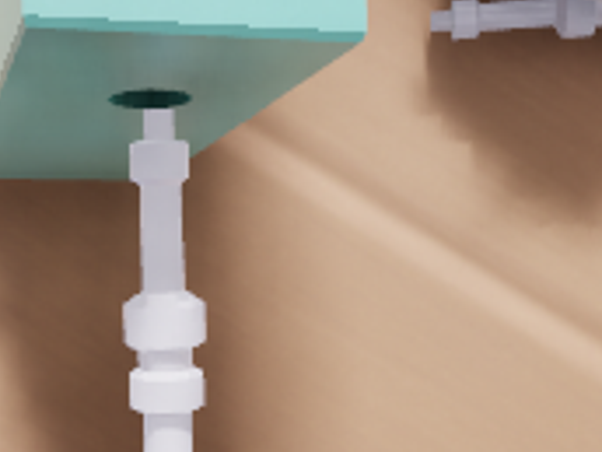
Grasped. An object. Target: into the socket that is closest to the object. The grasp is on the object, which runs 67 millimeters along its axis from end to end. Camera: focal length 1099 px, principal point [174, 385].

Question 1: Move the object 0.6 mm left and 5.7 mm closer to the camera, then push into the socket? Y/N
No. That move goes the wrong way. Swing the object's rear end 11 degrees closer to the camera, pivoting on its leading end. Shift the object 0.6 mm left and 5.7 mm farther from the camera. Then push it straight in.
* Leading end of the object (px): [157, 109]
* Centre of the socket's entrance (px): [150, 99]
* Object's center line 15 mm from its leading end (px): [164, 309]
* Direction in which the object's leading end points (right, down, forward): [-0.03, -0.98, -0.22]
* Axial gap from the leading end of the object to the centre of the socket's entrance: 2.0 mm
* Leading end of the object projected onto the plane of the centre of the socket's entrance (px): [157, 81]
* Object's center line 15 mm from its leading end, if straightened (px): [163, 312]
